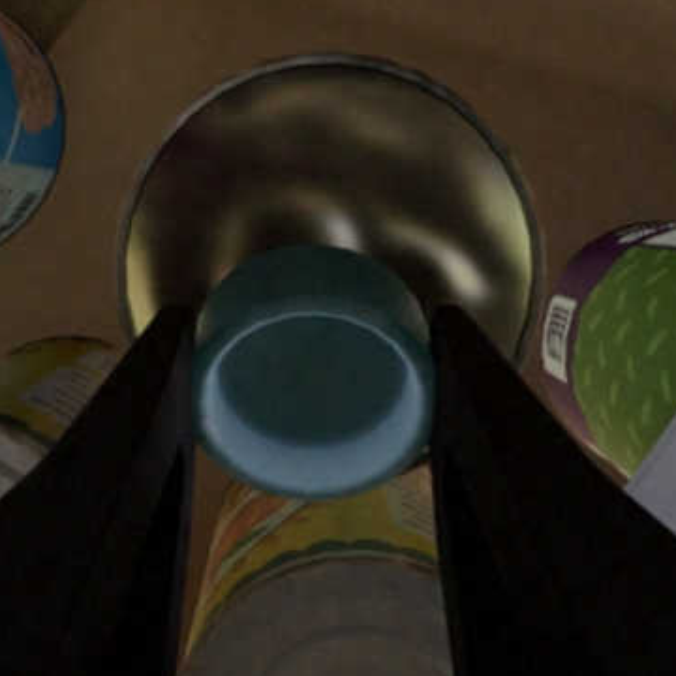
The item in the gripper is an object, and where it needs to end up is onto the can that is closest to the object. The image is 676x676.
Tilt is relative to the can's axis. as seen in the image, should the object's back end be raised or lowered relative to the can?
it should be raised.
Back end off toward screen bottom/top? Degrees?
Toward screen bottom, 27°
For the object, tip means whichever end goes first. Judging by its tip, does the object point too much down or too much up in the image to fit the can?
up
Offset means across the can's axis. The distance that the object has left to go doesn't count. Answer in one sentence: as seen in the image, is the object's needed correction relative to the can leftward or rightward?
Its needed correction is rightward.
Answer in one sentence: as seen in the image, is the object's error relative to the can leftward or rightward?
Its error is leftward.
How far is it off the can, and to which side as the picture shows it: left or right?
2.4 mm to the left
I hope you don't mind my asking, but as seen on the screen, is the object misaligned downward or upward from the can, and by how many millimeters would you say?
Downward, 9.0 mm
